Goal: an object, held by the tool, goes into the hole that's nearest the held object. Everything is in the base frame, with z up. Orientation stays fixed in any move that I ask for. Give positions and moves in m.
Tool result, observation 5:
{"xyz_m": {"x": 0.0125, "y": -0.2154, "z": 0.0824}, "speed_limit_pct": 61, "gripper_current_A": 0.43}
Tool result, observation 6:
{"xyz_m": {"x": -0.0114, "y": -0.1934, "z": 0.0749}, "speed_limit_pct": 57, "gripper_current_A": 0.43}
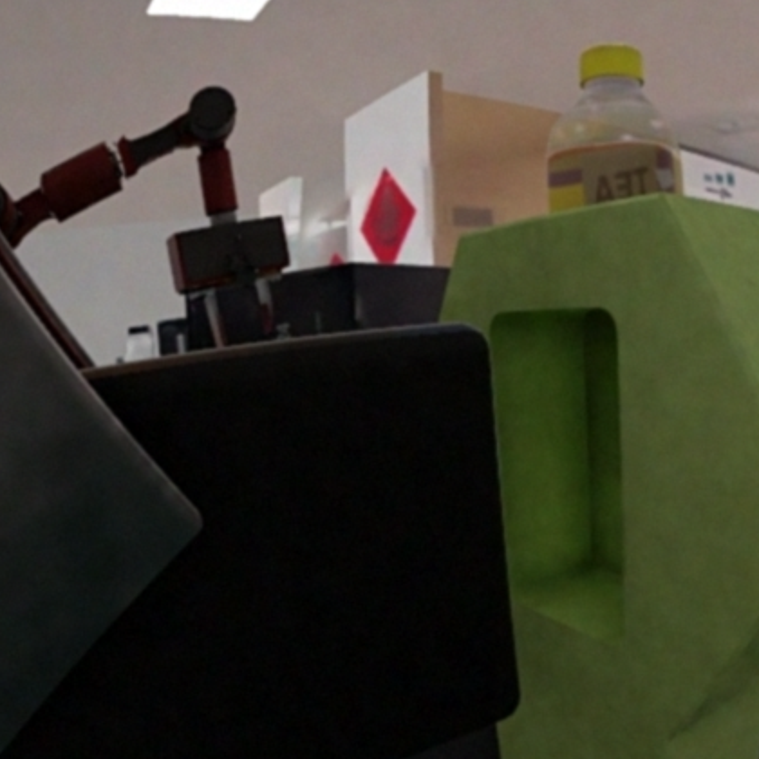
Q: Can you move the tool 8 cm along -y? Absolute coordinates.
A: {"x": -0.0114, "y": -0.2734, "z": 0.0749}
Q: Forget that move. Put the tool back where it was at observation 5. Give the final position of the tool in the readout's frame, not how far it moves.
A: {"x": 0.0125, "y": -0.2154, "z": 0.0824}
